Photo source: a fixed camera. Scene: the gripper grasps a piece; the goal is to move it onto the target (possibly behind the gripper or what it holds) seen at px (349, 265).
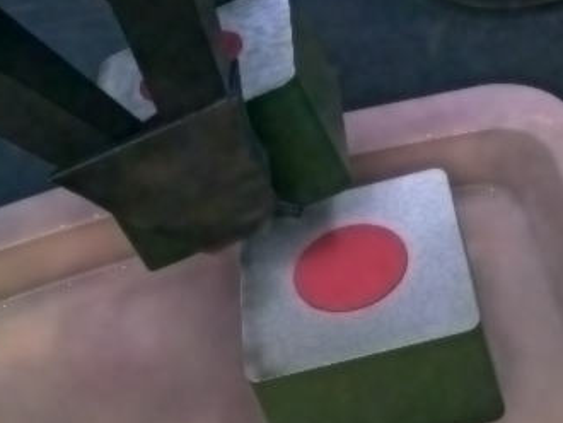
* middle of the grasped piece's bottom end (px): (249, 172)
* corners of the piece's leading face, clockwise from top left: (159, 155), (339, 77), (355, 191), (148, 278)
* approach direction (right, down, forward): [0.25, 0.77, 0.58]
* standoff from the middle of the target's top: 6.0 mm
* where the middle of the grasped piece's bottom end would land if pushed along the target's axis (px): (259, 197)
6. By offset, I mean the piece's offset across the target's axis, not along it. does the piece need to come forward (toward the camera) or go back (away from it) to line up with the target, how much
forward, 23.3 mm
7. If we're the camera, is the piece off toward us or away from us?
away from us
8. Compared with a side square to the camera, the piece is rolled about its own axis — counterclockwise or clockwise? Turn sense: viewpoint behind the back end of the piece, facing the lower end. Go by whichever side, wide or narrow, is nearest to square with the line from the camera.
clockwise
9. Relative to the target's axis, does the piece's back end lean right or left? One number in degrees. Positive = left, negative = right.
+8
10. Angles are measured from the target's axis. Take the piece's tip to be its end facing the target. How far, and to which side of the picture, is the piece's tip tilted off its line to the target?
8° to the right
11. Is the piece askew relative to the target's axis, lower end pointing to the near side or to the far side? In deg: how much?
near side, 9°
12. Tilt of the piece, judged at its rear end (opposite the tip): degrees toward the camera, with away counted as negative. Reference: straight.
-9°
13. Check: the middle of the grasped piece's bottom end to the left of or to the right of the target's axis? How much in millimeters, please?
left, 9.9 mm
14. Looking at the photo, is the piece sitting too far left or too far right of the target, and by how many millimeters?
Too far left, 9.9 mm
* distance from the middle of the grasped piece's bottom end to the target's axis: 25.3 mm
